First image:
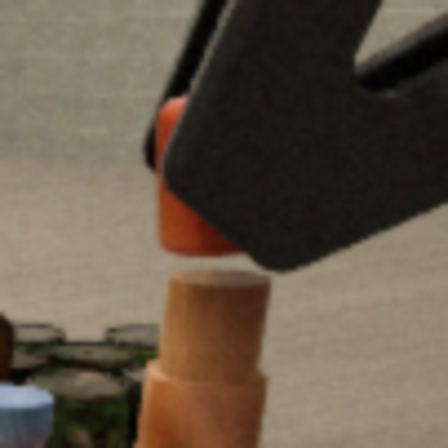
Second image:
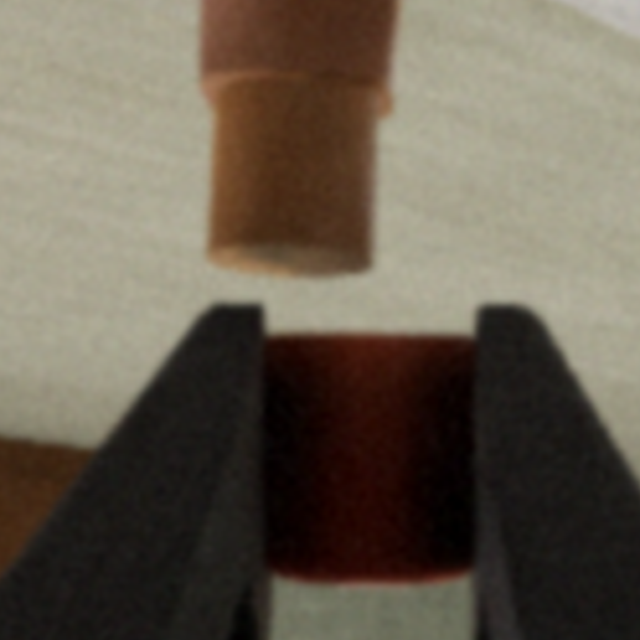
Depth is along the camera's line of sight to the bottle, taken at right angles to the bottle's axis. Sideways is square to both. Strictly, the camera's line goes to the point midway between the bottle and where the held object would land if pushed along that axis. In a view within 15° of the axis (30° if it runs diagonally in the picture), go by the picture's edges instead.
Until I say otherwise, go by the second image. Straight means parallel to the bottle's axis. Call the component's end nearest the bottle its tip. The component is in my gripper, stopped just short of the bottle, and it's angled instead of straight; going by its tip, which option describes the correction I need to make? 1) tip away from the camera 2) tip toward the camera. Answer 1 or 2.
1

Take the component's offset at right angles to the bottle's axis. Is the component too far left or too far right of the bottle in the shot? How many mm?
Right, 4.5 mm
